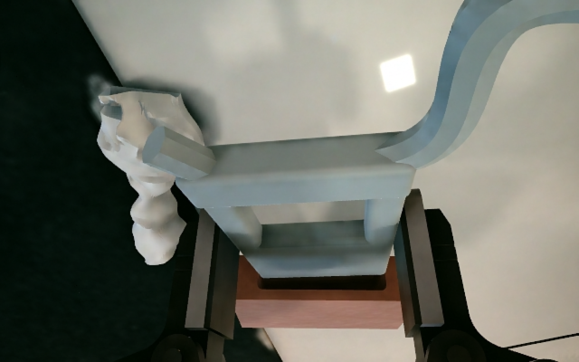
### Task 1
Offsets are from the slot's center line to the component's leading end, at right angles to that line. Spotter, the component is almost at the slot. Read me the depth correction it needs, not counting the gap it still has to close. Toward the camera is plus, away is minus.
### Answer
+2 mm
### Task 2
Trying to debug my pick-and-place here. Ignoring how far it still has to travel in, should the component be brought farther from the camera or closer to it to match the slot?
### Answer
Closer
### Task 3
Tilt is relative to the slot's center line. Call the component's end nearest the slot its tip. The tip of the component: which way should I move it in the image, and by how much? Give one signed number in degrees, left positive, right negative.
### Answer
6°
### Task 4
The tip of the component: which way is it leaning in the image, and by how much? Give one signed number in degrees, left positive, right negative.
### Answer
-6°
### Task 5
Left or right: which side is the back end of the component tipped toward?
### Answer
Left
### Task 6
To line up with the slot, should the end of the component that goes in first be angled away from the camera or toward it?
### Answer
toward
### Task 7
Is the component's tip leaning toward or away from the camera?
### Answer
It's leaning away from the camera.
